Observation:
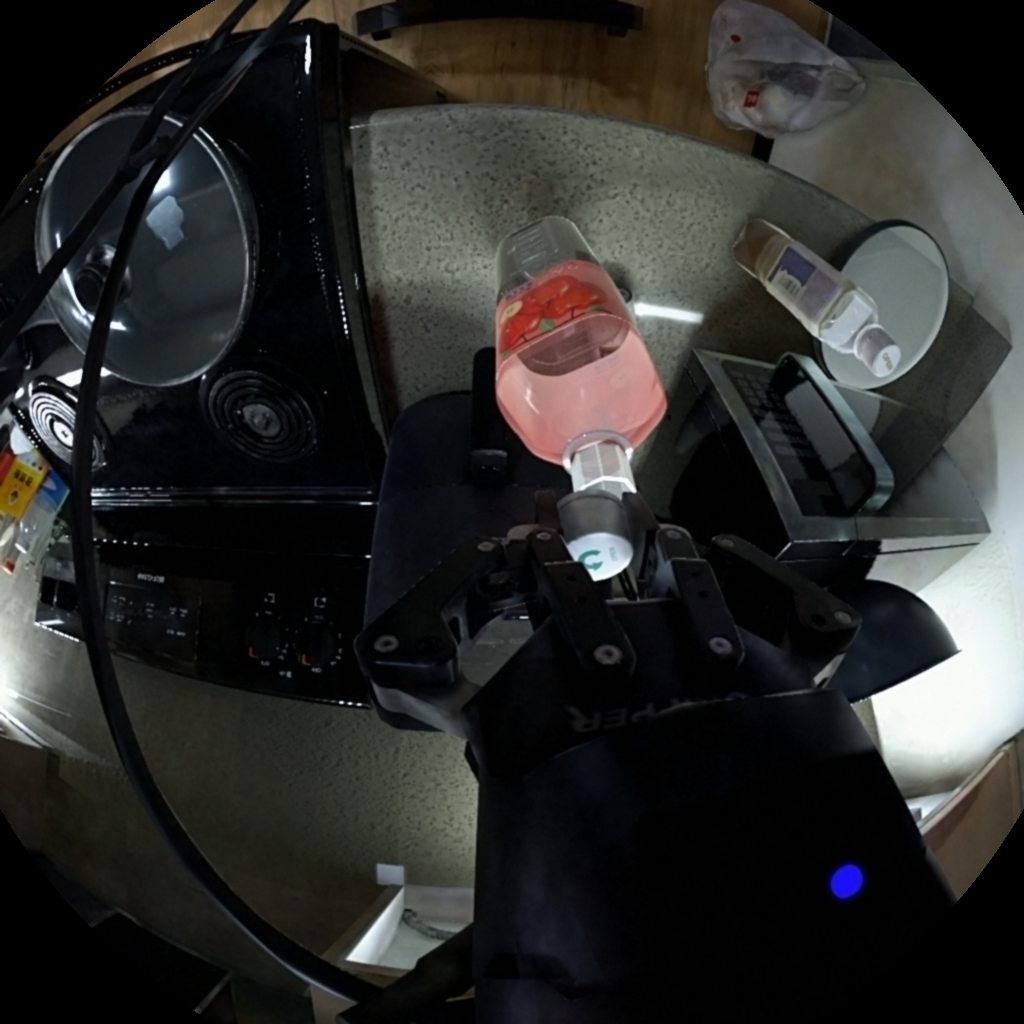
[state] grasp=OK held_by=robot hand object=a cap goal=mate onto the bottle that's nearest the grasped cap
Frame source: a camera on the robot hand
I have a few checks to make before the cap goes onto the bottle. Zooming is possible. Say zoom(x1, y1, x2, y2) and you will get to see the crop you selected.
zoom(520, 440, 700, 620)
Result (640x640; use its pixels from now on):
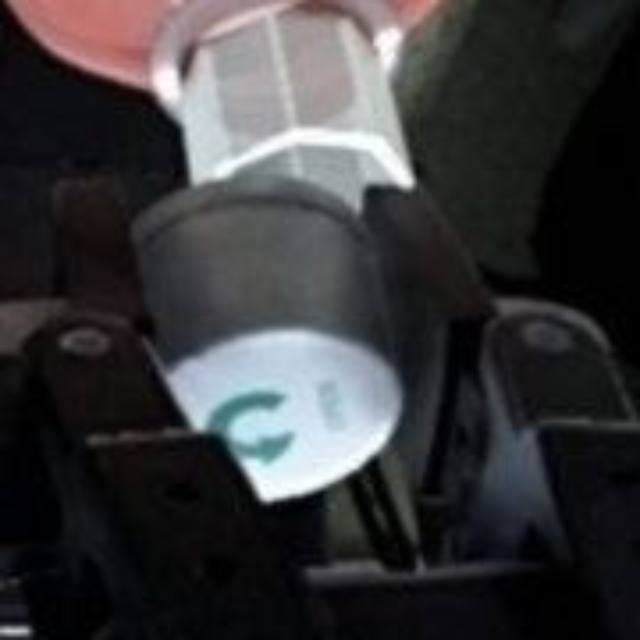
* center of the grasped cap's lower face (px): (242, 269)
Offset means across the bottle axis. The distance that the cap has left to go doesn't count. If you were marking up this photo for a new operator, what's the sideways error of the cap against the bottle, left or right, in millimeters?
Left, 8.8 mm
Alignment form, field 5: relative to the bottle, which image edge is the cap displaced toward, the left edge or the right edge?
Left edge
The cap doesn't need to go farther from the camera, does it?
No, it doesn't.
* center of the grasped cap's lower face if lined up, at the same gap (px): (313, 241)
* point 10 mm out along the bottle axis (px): (319, 270)
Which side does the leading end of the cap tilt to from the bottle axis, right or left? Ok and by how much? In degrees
left, 1°
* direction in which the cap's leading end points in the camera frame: [0.00, -0.71, 0.71]
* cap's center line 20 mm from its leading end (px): (266, 400)
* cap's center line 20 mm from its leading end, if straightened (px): (265, 417)
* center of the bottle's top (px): (305, 201)
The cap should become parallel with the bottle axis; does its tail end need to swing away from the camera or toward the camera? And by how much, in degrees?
away, 9°
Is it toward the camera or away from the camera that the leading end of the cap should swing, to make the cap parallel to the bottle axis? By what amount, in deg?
toward, 9°
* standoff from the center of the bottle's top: 5.9 mm
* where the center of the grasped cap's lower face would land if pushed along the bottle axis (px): (236, 229)
